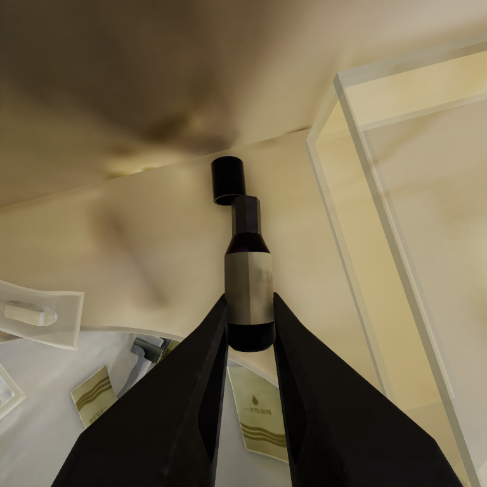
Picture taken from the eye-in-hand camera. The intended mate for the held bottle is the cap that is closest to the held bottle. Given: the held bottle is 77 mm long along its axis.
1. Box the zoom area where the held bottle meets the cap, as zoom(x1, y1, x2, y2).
zoom(150, 120, 330, 300)
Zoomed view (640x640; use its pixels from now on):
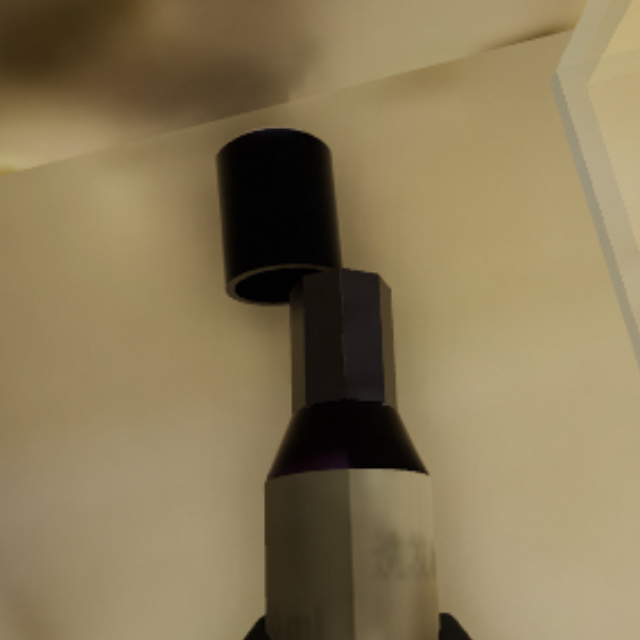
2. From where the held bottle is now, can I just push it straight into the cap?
Not yet. Swing the held bottle's rear end 3.9° right and 5.9° to the far side, pivoting on its leading end. Move the held bottle 0.0091 m left and 0.0074 m to the far side. Then slide it straight in.
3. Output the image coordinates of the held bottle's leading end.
(340, 290)
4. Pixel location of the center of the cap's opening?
(285, 286)
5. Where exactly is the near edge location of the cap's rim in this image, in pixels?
(281, 268)
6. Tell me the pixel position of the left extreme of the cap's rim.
(234, 291)
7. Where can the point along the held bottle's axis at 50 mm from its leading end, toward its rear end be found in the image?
(351, 603)
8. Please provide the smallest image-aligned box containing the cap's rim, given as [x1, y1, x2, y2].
[234, 267, 336, 303]
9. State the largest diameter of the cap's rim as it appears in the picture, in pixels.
102 px
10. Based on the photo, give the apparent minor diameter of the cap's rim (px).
34 px
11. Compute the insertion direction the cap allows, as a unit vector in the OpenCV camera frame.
[-0.10, -0.99, 0.12]
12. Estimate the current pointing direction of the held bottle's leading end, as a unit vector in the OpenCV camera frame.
[-0.03, -0.98, 0.22]
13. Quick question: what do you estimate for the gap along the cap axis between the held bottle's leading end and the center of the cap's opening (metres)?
0.0042 m
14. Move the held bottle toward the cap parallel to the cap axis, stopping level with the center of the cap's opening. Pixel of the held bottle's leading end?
(337, 266)
